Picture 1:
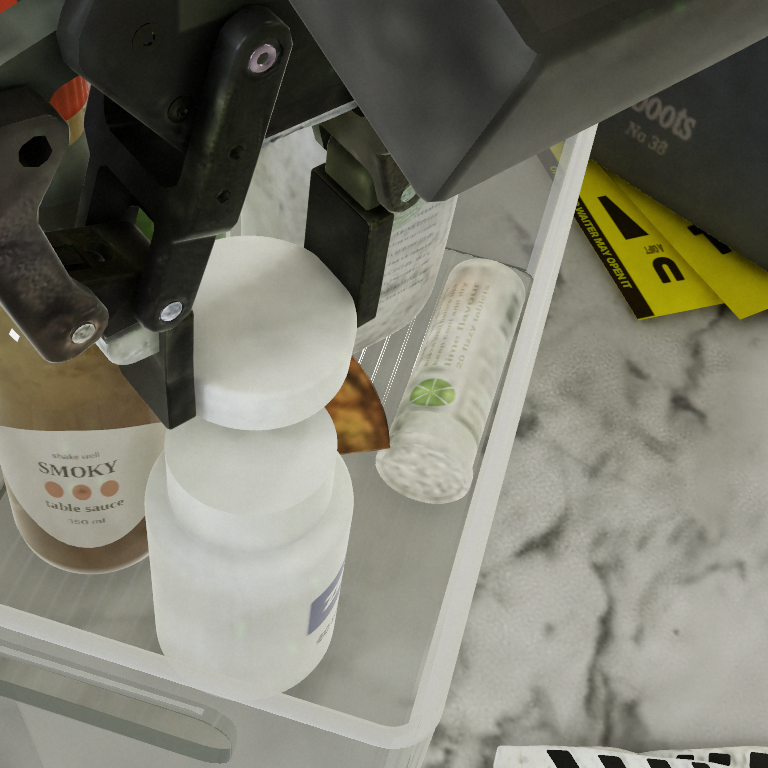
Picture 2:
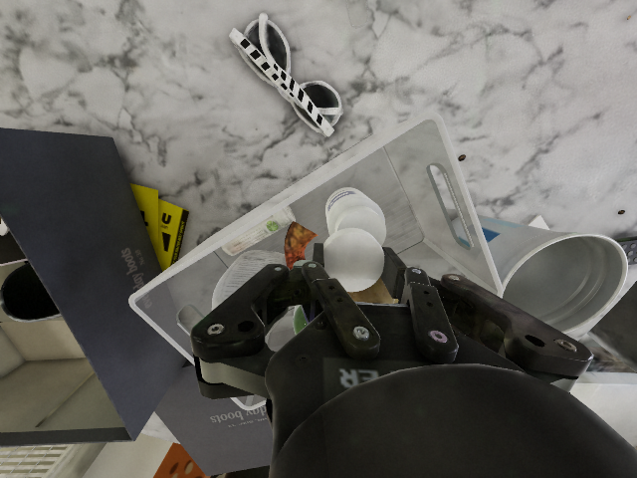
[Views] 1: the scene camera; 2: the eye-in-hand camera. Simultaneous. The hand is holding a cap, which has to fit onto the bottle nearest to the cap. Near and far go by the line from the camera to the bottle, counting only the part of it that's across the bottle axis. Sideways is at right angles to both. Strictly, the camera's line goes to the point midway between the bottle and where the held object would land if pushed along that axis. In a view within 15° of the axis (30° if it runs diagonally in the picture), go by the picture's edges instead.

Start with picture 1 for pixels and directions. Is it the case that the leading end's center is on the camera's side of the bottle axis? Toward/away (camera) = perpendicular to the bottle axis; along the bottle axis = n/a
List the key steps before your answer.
Picture 1: leading end at (251, 346), bottle at (251, 441)
Picture 2: leading end at (350, 257), bottle at (361, 234)
Let g be the gap along the axis, d the offset away from picture 1's camera, and s the offset to the right in picture 1
s ≈ -0.5 mm
In picture 1 it looks 22.2 mm out along the axis: 0.57 g + 0.82 d = 22.2
In picture 2 it looks -16.1 mm across the axis (right is positive): -0.95 d - 0.31 s = -16.1
Solving: g = 14.3 mm, d = 17.1 mm
Answer: no
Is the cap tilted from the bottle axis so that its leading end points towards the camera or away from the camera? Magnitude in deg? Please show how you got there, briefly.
Leading end at (251, 346)
10 mm back along its center line: (254, 320)
If it were straight, that would be at (252, 318)
The difference has a component of 2.0 px towards the camera
At about 3.33 px/mm, that's 2.0 / 3.33 = 0.6 mm
Its tail end leans asin(0.6 / 10) = 3° that way, so its leading end points away from the camera
Answer: away, 3°
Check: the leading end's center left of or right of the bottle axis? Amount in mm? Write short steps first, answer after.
Leading end at (251, 346), bottle at (251, 441)
Gap along the axis ≈ 14.3 mm
Pushed straight on, it lands at (250, 383)
Its miss has a component of 1.9 px left
Scale that way ≈ 4.18 px/mm
Offset = 1.9 / 4.18 = 0.5 mm
Answer: left, 0.5 mm
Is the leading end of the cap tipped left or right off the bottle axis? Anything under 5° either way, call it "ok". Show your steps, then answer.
Leading end at (251, 346)
10 mm back along its center line: (254, 320)
If it were straight, that would be at (252, 318)
The difference has a component of 2.2 px right
At about 4.4 px/mm, that's 2.2 / 4.4 = 0.5 mm
Its tail end leans asin(0.5 / 10) = 3° that way, so its leading end points left
Answer: ok
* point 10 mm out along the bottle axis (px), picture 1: (251, 416)
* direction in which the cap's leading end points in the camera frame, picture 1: [-0.15, 0.56, 0.82]
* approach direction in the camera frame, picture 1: [-0.10, 0.61, 0.79]
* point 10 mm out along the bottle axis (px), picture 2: (364, 238)
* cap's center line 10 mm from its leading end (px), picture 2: (352, 261)
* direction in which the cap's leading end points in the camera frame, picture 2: [-0.01, -0.28, 0.96]
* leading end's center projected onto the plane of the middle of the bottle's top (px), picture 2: (347, 249)
